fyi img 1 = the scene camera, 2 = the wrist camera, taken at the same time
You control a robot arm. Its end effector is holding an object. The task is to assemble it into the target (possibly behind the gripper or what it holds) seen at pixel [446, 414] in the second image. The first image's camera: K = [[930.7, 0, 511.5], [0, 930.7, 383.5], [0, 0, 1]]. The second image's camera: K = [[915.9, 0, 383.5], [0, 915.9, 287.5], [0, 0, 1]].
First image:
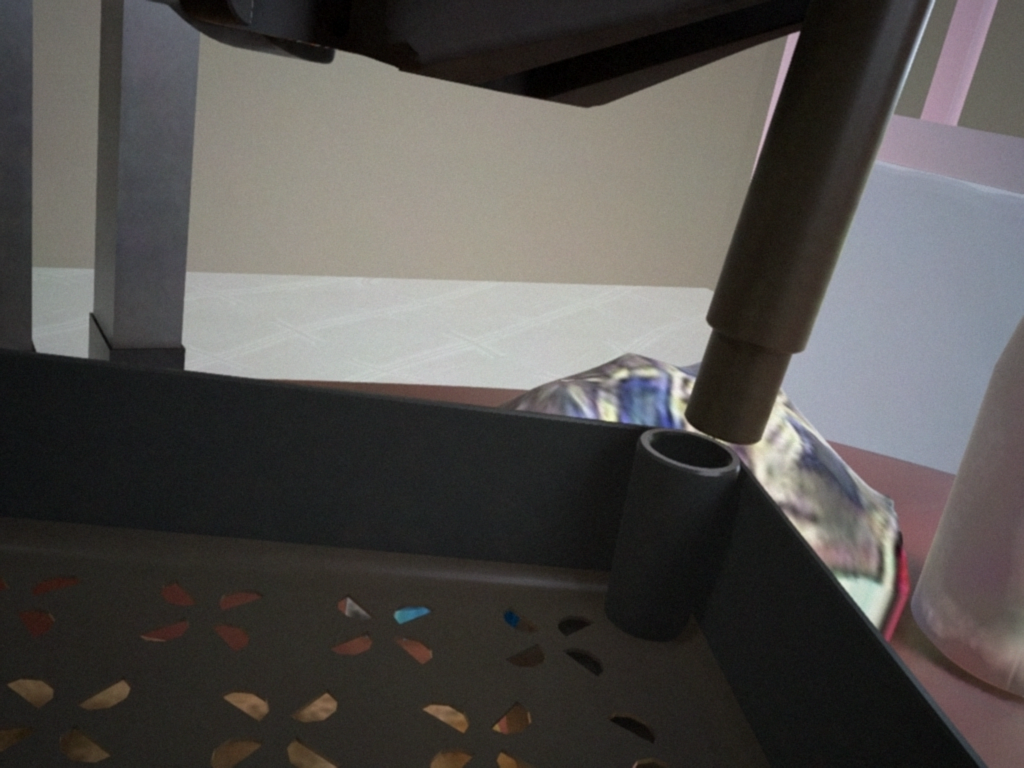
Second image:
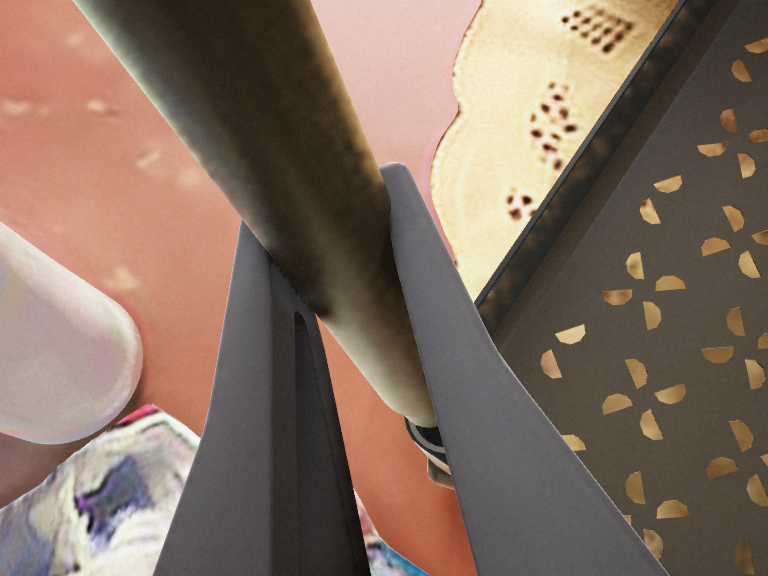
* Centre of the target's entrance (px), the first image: [690, 449]
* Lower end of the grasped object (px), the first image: [721, 428]
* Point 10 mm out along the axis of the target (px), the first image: [704, 395]
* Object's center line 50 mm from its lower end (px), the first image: [824, 134]
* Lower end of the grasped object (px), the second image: [429, 397]
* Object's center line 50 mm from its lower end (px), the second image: [387, 323]
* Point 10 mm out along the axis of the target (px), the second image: [443, 404]
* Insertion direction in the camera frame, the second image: [0.13, 0.32, 0.94]
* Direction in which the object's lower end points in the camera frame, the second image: [0.19, 0.36, 0.92]
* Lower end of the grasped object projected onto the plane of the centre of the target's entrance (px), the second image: [431, 401]
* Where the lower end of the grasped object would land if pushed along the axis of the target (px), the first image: [714, 453]
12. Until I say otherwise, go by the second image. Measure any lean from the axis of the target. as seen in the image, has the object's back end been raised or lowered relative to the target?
it's been raised.
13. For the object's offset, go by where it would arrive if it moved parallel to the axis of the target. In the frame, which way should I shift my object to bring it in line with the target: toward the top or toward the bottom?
bottom
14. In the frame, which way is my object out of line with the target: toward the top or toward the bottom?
top
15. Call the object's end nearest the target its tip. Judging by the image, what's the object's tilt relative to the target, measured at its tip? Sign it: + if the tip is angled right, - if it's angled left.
3°
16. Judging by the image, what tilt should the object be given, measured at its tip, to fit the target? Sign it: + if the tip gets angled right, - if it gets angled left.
-3°
